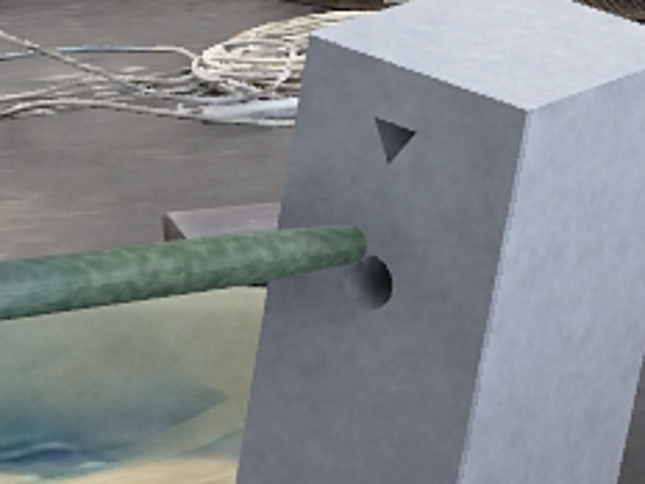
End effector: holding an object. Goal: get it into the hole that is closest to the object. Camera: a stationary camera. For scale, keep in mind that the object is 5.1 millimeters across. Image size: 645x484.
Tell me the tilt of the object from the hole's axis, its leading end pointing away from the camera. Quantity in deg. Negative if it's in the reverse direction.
2

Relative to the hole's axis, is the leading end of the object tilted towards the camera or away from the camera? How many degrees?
away, 2°

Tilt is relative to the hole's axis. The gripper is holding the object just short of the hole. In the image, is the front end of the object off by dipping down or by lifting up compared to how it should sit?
down

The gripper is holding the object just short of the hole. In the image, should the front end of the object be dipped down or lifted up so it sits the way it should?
up

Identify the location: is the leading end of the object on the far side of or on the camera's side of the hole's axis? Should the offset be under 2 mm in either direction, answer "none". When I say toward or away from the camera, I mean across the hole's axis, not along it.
camera's side

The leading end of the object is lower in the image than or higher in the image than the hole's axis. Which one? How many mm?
higher, 4.0 mm

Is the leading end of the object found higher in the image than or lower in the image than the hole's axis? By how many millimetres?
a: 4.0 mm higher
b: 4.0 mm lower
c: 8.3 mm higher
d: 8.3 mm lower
a
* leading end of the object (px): [355, 244]
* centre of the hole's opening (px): [367, 281]
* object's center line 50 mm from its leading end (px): [54, 283]
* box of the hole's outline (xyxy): [343, 253, 392, 310]
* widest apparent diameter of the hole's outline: 59 px
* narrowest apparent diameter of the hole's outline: 48 px
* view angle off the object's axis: 33°
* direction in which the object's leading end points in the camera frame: [0.49, -0.15, 0.86]
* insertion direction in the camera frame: [0.48, -0.28, 0.83]

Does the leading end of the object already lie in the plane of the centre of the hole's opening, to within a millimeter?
no
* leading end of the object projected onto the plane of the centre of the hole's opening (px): [371, 237]
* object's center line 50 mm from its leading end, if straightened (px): [64, 356]
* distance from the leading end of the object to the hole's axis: 4.7 mm
